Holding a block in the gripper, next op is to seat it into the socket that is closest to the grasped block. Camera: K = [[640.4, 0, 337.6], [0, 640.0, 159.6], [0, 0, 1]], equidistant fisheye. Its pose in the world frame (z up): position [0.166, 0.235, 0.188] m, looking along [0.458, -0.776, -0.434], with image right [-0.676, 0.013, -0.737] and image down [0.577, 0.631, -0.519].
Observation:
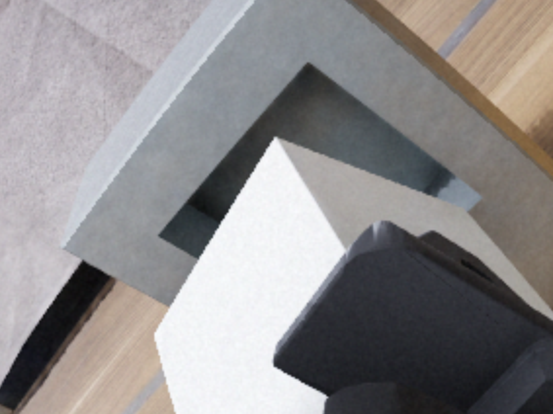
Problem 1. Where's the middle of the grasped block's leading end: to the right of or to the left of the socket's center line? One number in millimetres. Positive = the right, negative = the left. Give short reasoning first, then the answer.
Leading end at (314, 271), socket at (323, 217)
Gap along the axis ≈ 23.6 mm
Pushed straight in, it lands at (305, 219)
Its miss has a component of 17.9 px to the left
Scale that way ≈ 3.4 px/mm
Offset = 17.9 / 3.4 = 5.3 mm
So: -5.3

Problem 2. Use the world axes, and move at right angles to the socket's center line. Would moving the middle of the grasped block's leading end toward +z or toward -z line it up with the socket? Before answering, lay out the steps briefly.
Move to the right ≈ 5.3 mm, along [-0.75, -0.15, -0.65]
Move away from the viewer ≈ 0.6 mm, along [0.63, 0.13, -0.76]
z: 5.3 × -0.65 + 0.6 × -0.76 = -3.9 mm
So: -z

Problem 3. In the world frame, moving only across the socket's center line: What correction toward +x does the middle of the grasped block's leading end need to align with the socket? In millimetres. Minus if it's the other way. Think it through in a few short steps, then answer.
Move to the right ≈ 5.3 mm, along [-0.75, -0.15, -0.65]
Move away from the viewer ≈ 0.6 mm, along [0.63, 0.13, -0.76]
x: 5.3 × -0.75 + 0.6 × 0.63 = -3.6 mm
So: -3.6

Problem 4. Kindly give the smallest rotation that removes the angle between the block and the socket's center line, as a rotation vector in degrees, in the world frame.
[14, 3, -6]

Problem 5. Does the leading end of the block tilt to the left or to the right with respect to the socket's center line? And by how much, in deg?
left, 14 deg

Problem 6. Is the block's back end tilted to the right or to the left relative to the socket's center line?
right

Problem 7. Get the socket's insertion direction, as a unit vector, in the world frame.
[0.20, -0.98, 0.00]

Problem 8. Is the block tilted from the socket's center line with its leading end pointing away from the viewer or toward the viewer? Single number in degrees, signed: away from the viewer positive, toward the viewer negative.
-7

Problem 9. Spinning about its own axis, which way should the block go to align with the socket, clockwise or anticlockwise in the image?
It should go clockwise.
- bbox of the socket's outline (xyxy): [157, 61, 482, 332]
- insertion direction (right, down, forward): [-0.15, -0.51, 0.85]
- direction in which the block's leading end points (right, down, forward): [-0.39, -0.54, 0.75]
